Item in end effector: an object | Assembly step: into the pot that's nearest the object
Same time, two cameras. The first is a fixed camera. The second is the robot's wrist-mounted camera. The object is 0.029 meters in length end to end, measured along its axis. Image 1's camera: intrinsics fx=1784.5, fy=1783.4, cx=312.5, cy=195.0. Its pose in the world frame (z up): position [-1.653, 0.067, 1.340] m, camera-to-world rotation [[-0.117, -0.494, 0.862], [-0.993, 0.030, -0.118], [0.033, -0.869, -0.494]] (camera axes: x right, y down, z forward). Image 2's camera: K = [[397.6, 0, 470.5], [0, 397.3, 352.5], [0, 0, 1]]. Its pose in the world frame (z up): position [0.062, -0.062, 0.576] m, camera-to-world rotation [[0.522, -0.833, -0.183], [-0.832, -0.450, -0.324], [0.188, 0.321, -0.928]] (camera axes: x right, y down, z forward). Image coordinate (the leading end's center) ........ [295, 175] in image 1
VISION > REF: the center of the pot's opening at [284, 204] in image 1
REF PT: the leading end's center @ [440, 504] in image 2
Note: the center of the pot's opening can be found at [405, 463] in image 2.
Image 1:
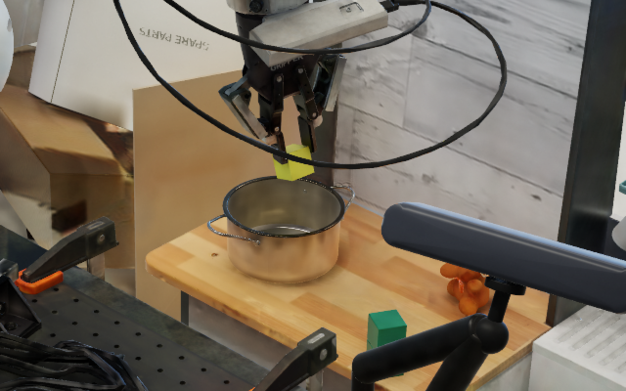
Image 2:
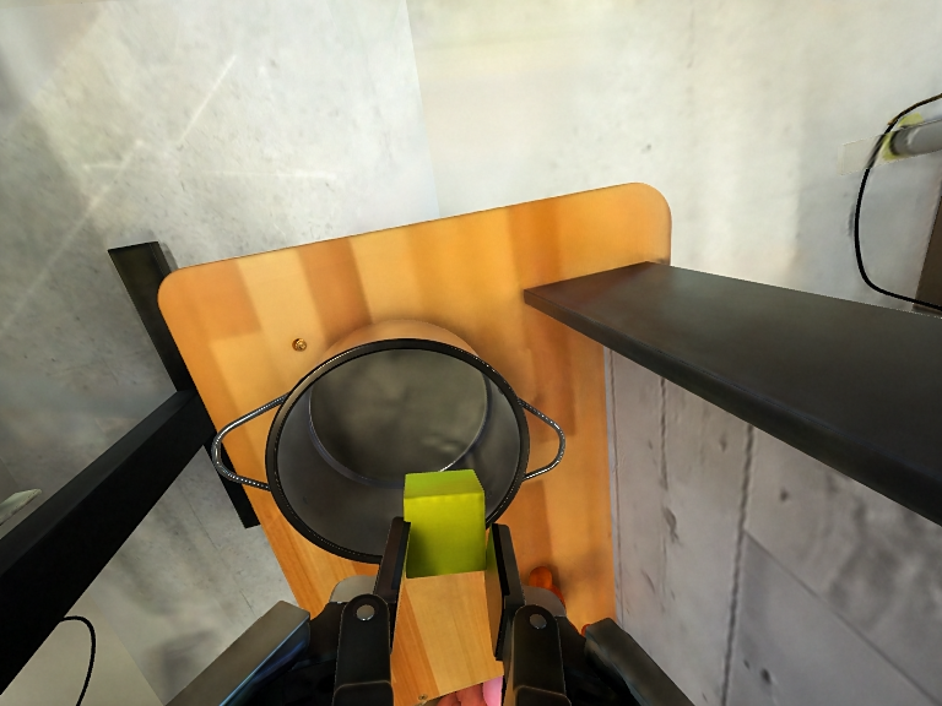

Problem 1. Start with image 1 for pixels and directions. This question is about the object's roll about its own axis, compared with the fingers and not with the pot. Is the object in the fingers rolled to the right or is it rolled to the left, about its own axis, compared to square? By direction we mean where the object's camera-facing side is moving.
Right
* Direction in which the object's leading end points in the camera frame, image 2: [-0.14, 0.00, 0.99]
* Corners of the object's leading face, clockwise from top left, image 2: [405, 473], [473, 468], [475, 534], [407, 541]
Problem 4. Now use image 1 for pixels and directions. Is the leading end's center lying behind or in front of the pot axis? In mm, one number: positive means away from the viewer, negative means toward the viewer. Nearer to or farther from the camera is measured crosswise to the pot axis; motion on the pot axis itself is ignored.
+7.8
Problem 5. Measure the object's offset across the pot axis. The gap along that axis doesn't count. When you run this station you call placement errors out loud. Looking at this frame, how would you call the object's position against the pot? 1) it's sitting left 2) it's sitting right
2
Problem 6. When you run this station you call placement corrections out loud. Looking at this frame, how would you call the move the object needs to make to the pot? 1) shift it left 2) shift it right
1
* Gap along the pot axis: 31.5 mm
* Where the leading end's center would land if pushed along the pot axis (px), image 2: [433, 462]
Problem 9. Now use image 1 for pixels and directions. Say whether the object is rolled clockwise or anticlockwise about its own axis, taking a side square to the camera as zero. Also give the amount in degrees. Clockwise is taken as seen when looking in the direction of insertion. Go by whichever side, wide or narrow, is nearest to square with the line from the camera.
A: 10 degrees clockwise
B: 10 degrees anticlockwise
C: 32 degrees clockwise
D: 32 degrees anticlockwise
D
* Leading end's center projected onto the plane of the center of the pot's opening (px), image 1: [294, 201]
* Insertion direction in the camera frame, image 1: [-0.03, 0.87, 0.49]
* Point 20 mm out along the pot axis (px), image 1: [284, 188]
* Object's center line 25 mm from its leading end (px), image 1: [290, 152]
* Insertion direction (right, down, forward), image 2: [-0.19, -0.32, 0.93]
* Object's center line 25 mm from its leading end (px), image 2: [445, 530]
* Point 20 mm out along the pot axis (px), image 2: [407, 489]
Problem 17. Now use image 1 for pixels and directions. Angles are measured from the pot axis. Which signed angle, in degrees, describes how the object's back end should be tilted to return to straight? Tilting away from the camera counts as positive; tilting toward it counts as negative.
-14°
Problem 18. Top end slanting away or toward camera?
away
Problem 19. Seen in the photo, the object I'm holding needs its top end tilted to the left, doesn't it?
No
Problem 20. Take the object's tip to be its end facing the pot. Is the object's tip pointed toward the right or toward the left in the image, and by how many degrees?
Toward the right, 14°
